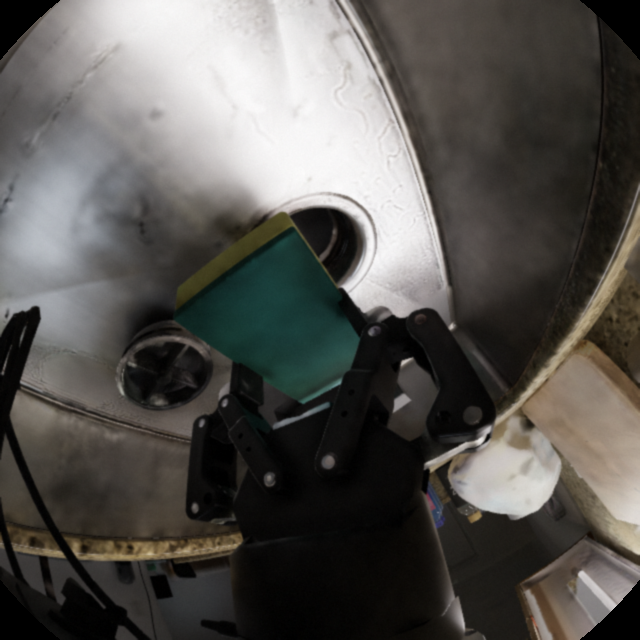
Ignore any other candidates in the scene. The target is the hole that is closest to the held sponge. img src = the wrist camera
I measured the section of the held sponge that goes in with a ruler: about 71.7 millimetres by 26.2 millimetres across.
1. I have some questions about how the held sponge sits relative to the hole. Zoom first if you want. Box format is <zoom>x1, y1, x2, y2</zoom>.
<zoom>170, 210, 460, 500</zoom>
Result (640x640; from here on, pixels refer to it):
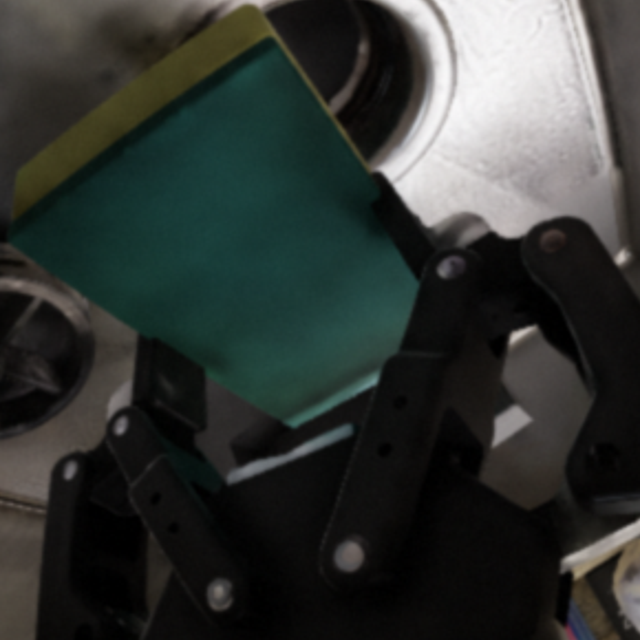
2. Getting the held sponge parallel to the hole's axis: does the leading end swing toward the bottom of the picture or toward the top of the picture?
Up
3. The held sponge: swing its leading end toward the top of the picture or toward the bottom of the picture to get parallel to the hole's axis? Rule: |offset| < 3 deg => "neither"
Up
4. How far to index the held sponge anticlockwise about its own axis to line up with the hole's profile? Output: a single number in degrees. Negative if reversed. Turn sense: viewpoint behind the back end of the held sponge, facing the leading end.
4
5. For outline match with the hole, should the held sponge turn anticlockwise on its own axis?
Yes
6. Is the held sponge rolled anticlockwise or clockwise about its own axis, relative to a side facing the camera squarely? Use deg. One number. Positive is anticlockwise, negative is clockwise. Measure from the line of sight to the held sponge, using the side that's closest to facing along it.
-19
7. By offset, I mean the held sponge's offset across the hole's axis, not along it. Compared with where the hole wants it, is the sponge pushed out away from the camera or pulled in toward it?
Pulled in
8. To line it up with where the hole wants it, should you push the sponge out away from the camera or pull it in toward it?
Push out
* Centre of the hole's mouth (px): [312, 423]
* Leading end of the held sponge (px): [368, 353]
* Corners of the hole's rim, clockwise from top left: [228, 441], [376, 340], [409, 399], [250, 500]
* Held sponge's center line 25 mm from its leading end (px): [337, 323]
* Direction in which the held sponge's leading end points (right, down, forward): [0.45, 0.52, 0.73]
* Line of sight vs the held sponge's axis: 34 deg
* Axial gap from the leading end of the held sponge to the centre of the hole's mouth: 0.6 cm
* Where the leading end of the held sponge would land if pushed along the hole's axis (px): [376, 358]
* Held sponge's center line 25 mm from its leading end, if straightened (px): [335, 330]
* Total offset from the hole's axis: 3.3 cm
